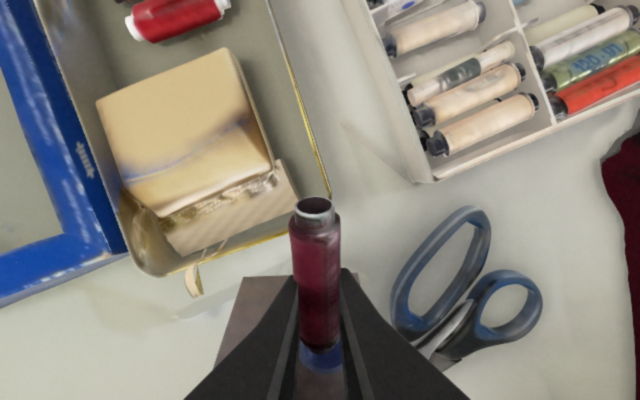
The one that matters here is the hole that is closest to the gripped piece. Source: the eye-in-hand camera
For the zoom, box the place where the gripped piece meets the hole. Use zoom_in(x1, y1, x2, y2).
zoom_in(230, 190, 440, 400)
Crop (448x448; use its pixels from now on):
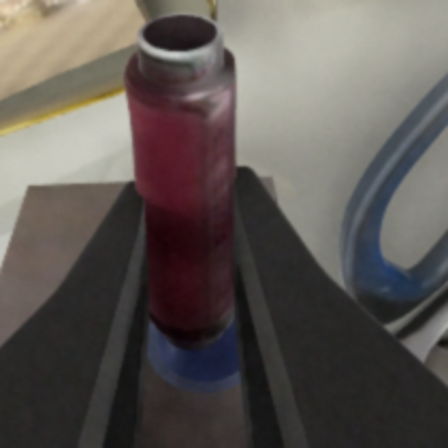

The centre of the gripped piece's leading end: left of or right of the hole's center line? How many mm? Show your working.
Leading end at [193, 322], hole at [205, 337]
Gap along the axis ≈ 1.0 mm
Pushed straight in, it lands at [193, 326]
Its miss has a component of 11.7 px left
Scale that way ≈ 5.55 px/mm
Offset = 11.7 / 5.55 = 2.1 mm
So: left, 2.1 mm

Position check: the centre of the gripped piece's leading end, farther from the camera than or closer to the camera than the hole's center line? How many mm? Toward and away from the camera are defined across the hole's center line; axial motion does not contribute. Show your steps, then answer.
Leading end at [193, 322], hole at [205, 337]
Gap along the axis ≈ 1.0 mm
Pushed straight in, it lands at [193, 326]
Its miss has a component of 11.8 px farther from the camera
Scale that way ≈ 4.59 px/mm
Offset = 11.8 / 4.59 = 2.6 mm
So: farther, 2.6 mm

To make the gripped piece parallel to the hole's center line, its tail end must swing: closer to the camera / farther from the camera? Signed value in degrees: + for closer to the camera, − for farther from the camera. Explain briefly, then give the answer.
Leading end at [193, 322]
50 mm back along its center line: [182, 95]
If it were straight, that would be at [179, 83]
The difference has a component of 11.3 px closer to the camera
At about 3.41 px/mm, that's 11.3 / 3.41 = 3.3 mm
Its tail end leans asin(3.3 / 50) = 4° that way, so its leading end points farther from the camera
So: -4

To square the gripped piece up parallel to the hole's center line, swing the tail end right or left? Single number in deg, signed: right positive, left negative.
0

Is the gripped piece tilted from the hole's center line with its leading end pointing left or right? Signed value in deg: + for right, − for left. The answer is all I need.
0
